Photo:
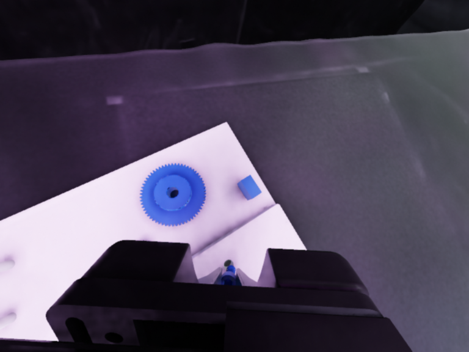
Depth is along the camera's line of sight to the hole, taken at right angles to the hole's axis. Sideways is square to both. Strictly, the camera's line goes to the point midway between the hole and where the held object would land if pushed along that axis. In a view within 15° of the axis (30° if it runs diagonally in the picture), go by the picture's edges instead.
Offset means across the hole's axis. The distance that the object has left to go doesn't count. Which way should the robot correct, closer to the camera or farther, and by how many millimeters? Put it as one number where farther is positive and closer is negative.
-3.8 mm
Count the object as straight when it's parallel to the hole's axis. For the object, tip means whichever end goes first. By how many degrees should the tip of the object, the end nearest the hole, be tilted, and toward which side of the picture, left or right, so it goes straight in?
16° to the left
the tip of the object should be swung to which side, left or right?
left
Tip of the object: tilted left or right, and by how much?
Right by 16°
